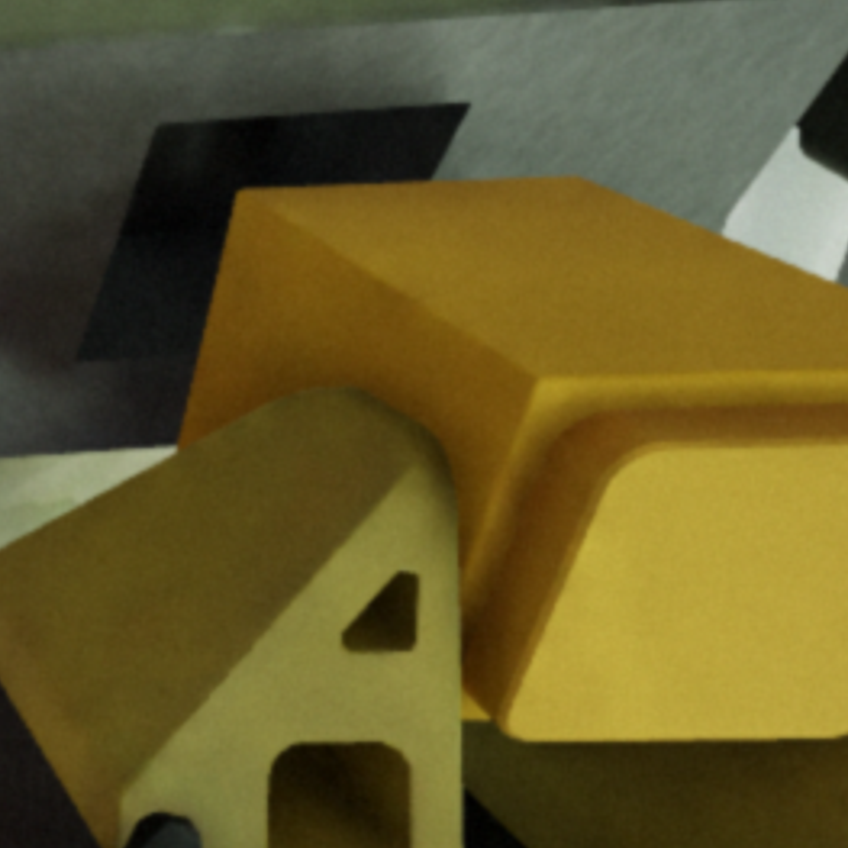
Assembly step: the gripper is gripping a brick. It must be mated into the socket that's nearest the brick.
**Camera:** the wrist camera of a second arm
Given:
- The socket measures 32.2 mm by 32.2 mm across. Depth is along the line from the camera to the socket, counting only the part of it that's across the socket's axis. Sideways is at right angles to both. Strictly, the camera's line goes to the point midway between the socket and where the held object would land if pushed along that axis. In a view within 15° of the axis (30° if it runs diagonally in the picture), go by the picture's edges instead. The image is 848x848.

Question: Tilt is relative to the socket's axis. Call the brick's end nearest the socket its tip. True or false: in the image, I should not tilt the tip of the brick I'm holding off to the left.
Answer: True
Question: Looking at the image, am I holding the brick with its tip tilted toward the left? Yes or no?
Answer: Yes
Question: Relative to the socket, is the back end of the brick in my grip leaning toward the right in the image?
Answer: Yes
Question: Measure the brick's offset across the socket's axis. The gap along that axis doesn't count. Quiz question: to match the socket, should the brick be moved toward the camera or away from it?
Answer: Toward it
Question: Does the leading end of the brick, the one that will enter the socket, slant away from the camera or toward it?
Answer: away
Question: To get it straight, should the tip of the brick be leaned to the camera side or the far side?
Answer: Lean it 12° to the camera side.
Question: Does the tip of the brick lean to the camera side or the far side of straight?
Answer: It leans to the far side, by 12°.
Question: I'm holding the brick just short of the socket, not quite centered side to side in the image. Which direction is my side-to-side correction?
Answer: Leftward.
